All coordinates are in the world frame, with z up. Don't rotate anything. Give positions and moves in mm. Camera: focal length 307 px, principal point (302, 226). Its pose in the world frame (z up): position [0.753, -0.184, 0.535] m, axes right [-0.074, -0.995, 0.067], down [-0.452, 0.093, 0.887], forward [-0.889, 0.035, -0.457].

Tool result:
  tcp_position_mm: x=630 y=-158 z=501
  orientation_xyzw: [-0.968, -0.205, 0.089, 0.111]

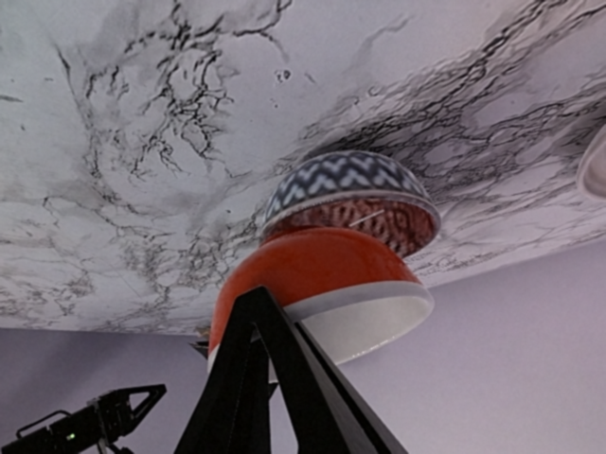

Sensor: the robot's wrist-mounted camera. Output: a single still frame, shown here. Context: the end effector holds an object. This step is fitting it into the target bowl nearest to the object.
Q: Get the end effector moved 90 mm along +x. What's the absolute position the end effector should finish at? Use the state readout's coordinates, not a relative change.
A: x=720 y=-158 z=501
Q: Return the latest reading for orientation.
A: [-0.968, -0.205, 0.089, 0.111]
